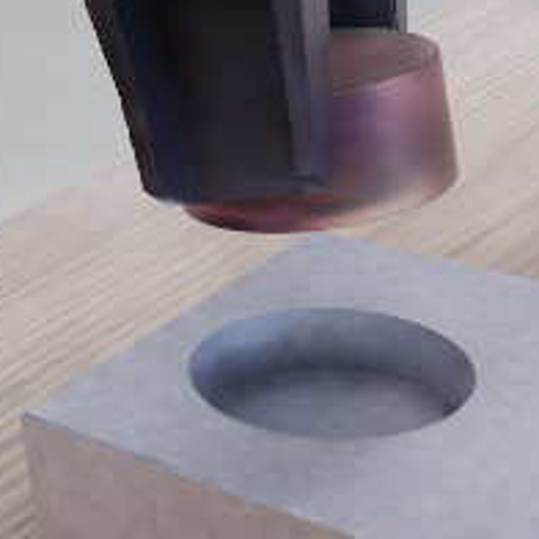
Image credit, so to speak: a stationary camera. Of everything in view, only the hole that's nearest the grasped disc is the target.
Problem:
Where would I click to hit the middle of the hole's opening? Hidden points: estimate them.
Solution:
(329, 368)
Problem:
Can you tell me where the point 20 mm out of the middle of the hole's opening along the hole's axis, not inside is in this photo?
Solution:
(321, 240)
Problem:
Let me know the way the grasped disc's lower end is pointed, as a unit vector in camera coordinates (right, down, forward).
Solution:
[0.16, 0.94, 0.30]
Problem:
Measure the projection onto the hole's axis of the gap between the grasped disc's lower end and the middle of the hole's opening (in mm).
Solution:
27.7 mm
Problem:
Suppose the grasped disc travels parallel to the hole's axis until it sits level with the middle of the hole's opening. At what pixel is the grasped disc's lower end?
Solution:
(328, 367)
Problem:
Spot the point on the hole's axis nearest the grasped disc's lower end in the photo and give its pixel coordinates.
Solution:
(318, 189)
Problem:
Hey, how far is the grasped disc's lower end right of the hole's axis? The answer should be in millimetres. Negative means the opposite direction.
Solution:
-0.1
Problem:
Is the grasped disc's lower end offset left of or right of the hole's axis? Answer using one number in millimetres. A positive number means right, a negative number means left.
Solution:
-0.1
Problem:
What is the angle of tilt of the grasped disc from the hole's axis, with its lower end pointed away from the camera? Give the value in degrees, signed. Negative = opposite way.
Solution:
-3.6
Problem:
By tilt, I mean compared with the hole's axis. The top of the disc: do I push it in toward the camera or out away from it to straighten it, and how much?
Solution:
In toward the camera, 3.6 degrees
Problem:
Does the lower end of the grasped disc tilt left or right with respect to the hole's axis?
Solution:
Right
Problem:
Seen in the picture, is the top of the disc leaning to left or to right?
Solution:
left
